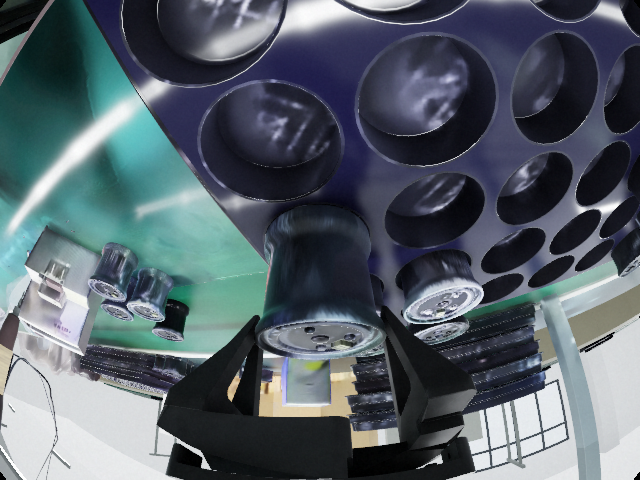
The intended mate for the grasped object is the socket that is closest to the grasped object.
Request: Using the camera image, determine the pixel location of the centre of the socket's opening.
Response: (317, 241)

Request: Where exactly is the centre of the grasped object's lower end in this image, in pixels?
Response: (317, 241)

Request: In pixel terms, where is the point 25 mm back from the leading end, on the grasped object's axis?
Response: (318, 272)

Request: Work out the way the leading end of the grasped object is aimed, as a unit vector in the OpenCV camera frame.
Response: [-0.03, -0.77, 0.63]

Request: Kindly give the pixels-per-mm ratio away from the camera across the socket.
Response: 0.9

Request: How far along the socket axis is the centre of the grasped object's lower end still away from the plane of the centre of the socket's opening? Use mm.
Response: 2.4 mm

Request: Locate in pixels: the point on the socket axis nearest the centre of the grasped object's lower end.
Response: (317, 244)

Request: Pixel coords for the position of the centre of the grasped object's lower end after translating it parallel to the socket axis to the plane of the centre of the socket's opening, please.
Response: (317, 238)
